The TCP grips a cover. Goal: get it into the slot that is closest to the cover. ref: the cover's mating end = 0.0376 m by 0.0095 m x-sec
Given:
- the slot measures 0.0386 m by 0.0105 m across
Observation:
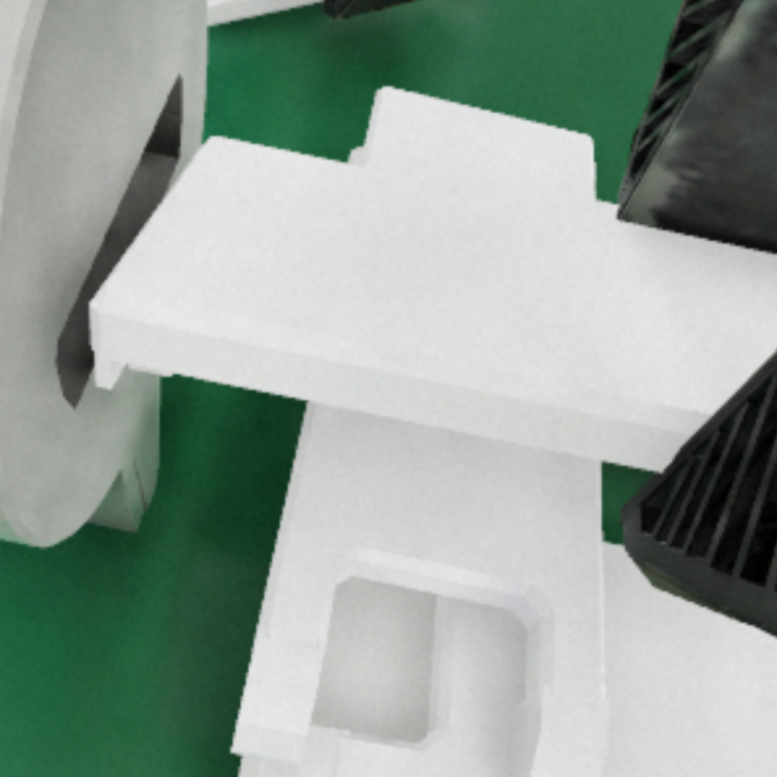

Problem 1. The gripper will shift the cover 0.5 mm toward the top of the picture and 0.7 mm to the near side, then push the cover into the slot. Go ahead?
No. That move goes the wrong way. Twist the cover 18 deg counterclockwise, as seen from its tail end. Move the cover 0.5 mm toward the top of the picture and 0.7 mm to the far side. Then slide it straight in.
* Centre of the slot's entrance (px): (130, 231)
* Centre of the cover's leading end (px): (155, 243)
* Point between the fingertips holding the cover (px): (737, 391)
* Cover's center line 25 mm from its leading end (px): (411, 296)
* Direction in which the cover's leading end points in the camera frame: [-0.98, -0.20, -0.02]
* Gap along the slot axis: 2.7 mm
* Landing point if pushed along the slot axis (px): (127, 237)
